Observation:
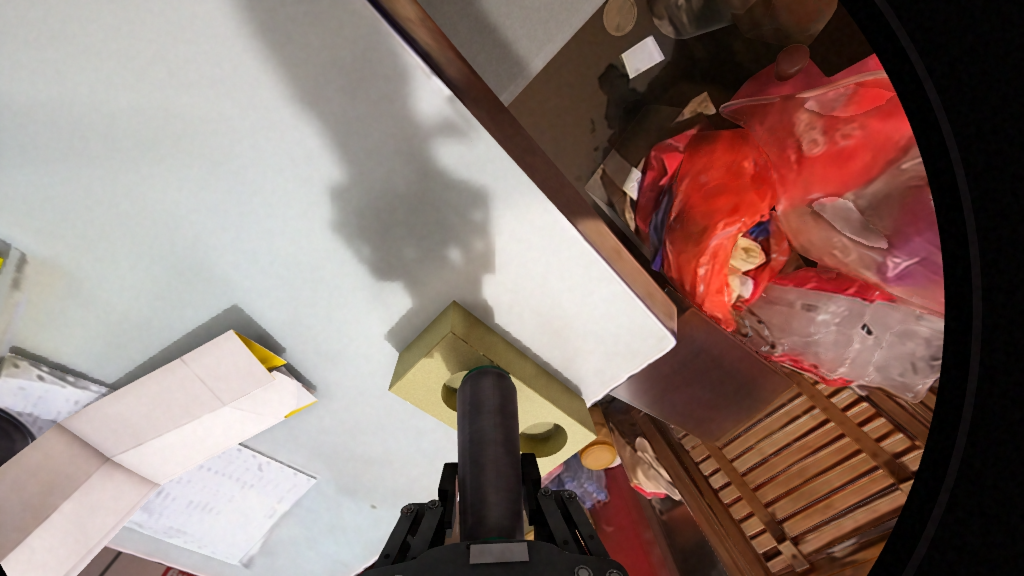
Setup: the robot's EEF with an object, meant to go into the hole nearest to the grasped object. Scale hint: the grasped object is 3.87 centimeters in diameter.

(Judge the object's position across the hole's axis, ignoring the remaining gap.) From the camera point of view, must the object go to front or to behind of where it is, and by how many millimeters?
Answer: To behind, 12.0 mm
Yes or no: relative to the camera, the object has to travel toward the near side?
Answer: No
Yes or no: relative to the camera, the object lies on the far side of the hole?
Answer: No
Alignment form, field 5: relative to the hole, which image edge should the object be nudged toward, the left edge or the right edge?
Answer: Left edge
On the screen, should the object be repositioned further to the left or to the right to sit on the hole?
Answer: It should be repositioned further to the left.
